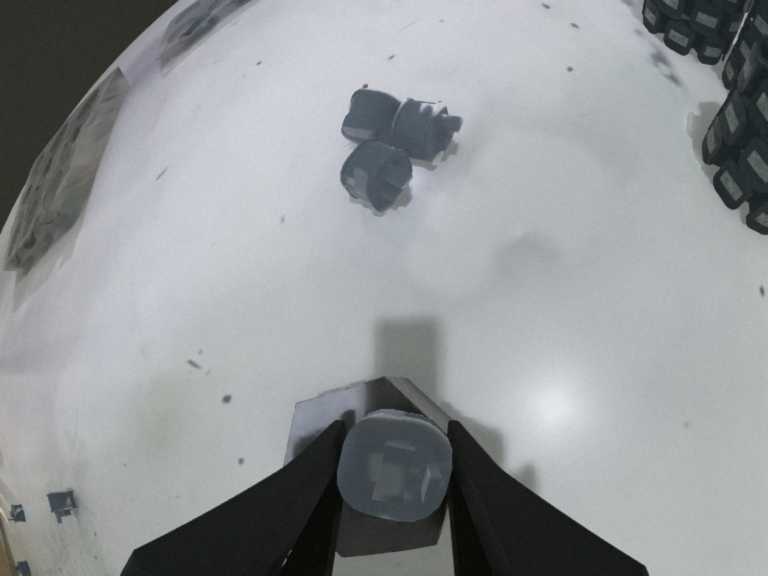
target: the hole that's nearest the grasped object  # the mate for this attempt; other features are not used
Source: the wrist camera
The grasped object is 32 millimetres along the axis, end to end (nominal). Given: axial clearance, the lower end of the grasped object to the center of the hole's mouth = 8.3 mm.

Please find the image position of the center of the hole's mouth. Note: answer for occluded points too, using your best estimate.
(361, 475)

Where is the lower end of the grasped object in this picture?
(397, 455)

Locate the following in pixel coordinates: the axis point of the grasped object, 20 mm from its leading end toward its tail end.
(394, 471)

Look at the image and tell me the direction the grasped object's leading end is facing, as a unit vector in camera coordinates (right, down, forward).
[0.07, 0.25, 0.96]

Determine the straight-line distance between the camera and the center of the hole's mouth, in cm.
13.6 cm

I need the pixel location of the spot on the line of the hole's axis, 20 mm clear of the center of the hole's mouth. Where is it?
(338, 488)

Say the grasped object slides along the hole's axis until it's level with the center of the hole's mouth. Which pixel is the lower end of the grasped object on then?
(403, 451)

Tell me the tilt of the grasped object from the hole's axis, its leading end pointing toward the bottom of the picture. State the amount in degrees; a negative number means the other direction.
-1

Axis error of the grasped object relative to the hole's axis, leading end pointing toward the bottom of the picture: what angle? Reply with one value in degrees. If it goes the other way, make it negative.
-1

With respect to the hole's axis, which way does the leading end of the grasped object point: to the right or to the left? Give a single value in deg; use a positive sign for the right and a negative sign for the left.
-13

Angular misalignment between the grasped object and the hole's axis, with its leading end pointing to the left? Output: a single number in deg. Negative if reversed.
13

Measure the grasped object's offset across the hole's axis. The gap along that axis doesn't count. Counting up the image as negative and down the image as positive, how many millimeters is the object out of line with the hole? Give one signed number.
-10.3 mm

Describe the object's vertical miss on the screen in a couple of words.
Too far up

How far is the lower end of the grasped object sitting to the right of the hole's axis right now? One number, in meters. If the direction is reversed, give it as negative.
0.0161

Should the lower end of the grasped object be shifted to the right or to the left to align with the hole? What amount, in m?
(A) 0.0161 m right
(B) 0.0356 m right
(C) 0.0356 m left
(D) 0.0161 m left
D
